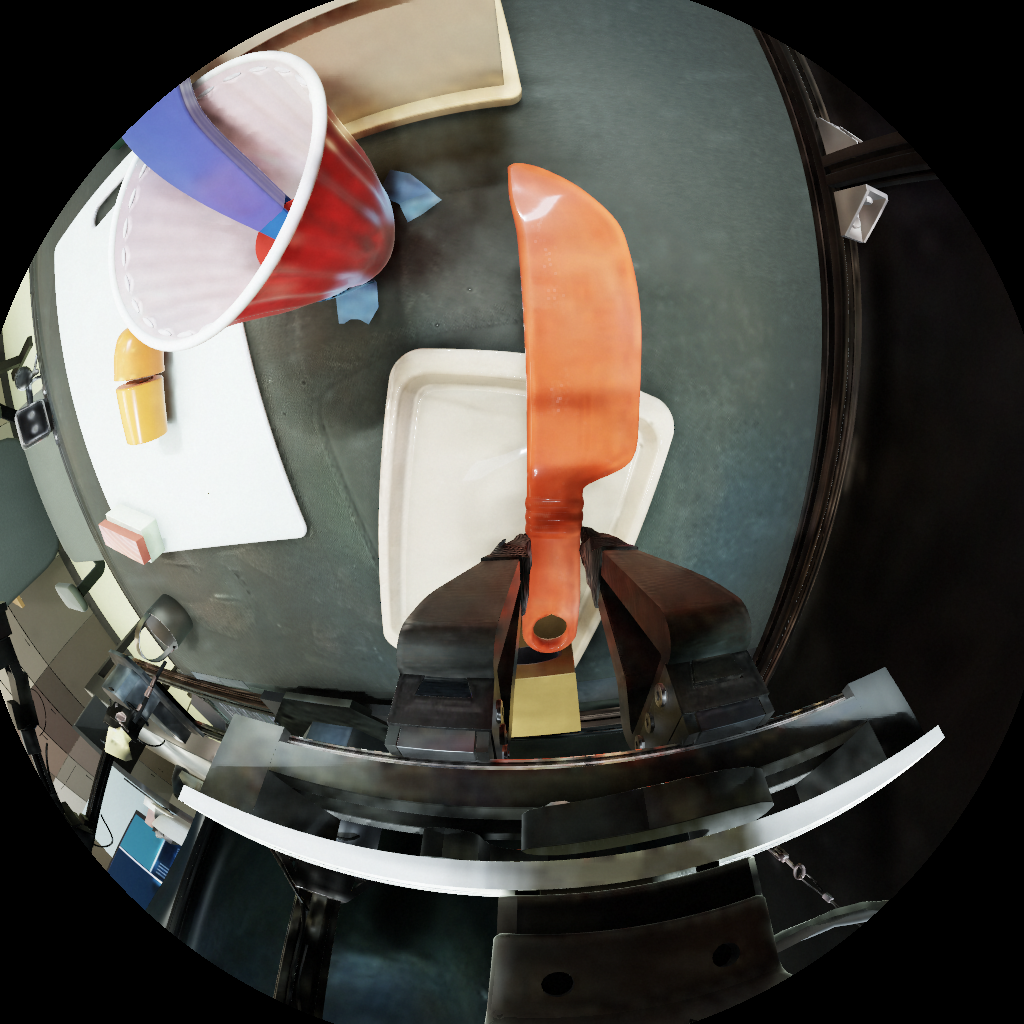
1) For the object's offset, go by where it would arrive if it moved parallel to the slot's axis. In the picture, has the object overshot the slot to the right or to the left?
It has overshot to the right.
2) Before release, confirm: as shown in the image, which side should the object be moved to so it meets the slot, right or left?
Left
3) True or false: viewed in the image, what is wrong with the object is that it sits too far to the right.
True
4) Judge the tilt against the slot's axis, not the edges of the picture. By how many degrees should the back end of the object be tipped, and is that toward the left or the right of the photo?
11°, toward the left.
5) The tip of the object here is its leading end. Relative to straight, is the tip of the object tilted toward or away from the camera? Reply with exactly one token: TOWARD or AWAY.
TOWARD
